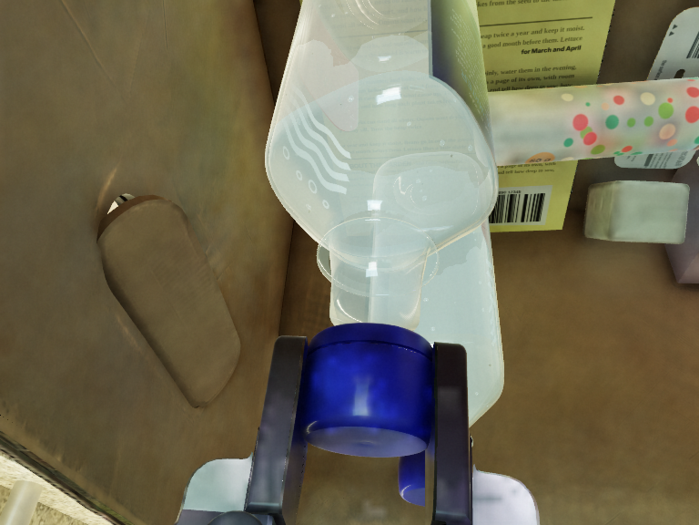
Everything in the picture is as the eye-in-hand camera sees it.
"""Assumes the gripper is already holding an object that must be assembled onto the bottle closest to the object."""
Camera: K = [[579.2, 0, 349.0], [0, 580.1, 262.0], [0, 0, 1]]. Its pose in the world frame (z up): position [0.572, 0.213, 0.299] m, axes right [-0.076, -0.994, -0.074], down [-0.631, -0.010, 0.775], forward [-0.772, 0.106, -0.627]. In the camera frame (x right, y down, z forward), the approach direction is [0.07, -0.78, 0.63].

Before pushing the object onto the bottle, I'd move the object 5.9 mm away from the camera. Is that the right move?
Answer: No. Swing the object's back end 8.2 deg towards the camera, pivoting on its leading end. Then make that move, and slide it straight on.

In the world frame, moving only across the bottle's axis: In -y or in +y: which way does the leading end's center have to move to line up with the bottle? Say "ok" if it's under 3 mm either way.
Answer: ok

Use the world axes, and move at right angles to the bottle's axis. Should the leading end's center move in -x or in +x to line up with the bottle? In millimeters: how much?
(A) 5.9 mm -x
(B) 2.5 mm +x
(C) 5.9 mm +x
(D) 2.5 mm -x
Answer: A

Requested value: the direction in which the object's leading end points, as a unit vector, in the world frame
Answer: [0.14, -0.01, -0.99]

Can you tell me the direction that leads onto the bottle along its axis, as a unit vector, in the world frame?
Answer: [0.00, 0.00, -1.00]

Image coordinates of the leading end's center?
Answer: x=371, y=347

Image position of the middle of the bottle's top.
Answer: x=374, y=318

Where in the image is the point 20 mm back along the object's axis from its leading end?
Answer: x=366, y=435

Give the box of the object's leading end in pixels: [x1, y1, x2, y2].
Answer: [309, 320, 433, 369]

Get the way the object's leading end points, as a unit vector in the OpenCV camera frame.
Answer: [0.07, -0.86, 0.51]

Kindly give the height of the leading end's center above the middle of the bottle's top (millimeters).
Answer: 12.0 mm

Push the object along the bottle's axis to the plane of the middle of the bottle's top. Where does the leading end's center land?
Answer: x=373, y=304
